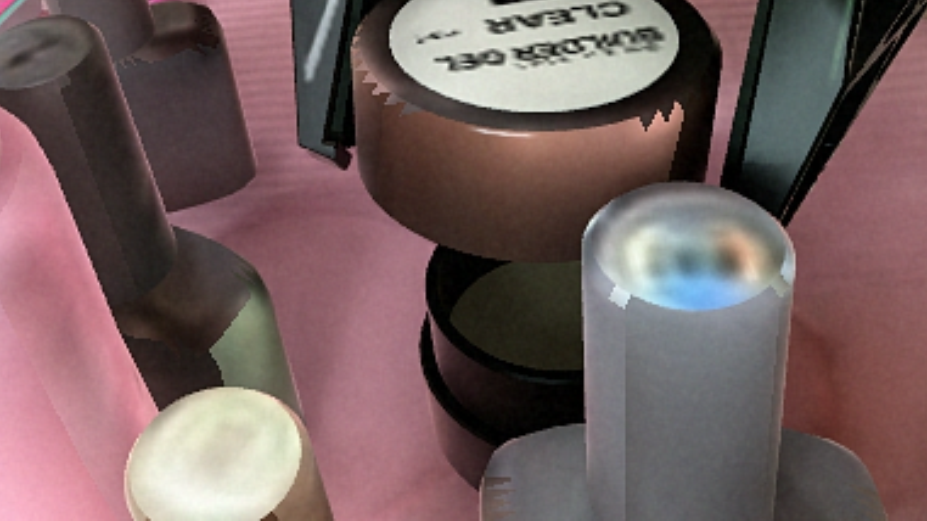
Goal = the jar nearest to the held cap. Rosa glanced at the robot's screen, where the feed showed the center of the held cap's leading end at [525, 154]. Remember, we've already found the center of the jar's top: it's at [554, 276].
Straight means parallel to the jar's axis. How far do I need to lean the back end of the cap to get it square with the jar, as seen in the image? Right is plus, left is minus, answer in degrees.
-5.4°
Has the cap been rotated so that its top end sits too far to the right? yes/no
yes
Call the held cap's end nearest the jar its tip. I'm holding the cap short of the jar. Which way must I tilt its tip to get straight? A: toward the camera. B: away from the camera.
B
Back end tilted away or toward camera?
away
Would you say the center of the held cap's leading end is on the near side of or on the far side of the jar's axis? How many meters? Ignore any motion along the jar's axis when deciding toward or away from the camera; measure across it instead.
near side, 0.006 m
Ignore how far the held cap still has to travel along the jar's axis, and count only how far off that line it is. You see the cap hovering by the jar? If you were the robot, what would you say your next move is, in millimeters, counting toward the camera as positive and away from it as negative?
-6 mm
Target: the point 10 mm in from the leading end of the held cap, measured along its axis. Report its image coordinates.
[527, 77]
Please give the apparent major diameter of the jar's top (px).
270 px
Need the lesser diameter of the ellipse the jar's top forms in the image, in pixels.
192 px
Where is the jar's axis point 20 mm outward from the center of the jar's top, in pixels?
[544, 157]
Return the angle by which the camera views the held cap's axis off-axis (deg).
53.9°
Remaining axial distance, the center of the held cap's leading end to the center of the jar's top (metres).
0.026 m
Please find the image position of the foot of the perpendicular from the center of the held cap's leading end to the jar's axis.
[541, 116]
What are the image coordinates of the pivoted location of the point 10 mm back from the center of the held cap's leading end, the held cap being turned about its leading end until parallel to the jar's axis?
[518, 82]
